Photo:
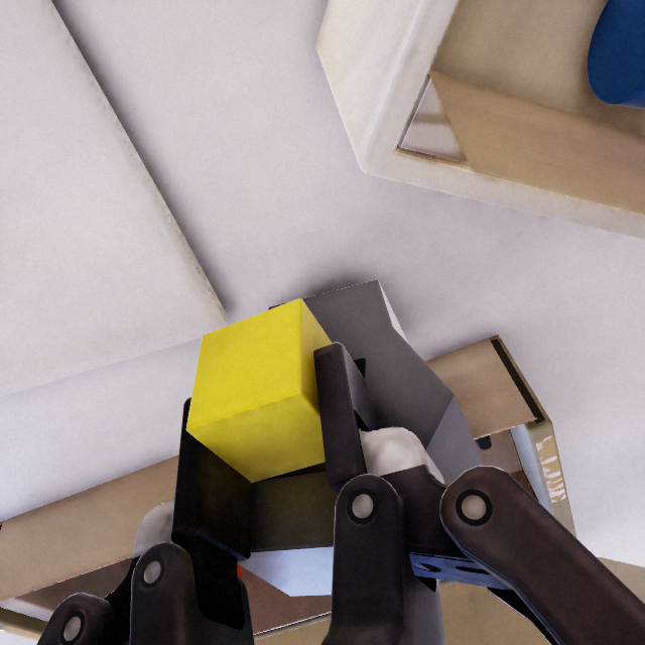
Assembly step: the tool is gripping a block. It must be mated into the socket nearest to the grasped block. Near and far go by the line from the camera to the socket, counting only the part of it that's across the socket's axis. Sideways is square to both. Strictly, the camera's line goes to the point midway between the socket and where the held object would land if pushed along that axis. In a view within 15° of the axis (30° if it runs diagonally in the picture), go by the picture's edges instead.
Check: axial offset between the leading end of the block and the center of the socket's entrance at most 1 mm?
yes

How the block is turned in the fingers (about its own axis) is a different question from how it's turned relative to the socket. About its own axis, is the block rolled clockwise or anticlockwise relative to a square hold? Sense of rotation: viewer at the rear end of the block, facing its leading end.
clockwise

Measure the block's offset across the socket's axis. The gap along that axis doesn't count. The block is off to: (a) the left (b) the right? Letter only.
a

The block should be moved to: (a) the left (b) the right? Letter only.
b

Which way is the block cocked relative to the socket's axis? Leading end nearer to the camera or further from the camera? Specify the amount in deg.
1.1° nearer

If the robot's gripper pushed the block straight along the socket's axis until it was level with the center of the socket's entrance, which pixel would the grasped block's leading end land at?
x=302, y=422

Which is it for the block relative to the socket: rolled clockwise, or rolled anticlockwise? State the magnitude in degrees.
6.6° anticlockwise

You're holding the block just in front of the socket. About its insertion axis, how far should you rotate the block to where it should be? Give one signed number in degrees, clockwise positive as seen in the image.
+6.6°

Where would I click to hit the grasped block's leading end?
x=300, y=420

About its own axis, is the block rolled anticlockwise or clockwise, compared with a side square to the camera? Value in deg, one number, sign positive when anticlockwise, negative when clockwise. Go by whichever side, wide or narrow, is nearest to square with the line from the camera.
-33.7

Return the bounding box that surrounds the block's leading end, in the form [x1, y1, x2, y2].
[250, 363, 354, 484]

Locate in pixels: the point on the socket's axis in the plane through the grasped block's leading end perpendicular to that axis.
x=306, y=416

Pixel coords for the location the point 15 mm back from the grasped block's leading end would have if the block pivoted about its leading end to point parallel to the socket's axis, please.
x=275, y=391

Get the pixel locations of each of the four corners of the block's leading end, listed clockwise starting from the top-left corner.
x=256, y=391, x=346, y=363, x=354, y=457, x=250, y=484

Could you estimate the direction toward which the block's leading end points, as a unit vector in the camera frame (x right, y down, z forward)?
[0.42, 0.62, 0.66]

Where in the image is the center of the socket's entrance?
x=308, y=417

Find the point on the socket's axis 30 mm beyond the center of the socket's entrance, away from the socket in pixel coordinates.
x=255, y=354
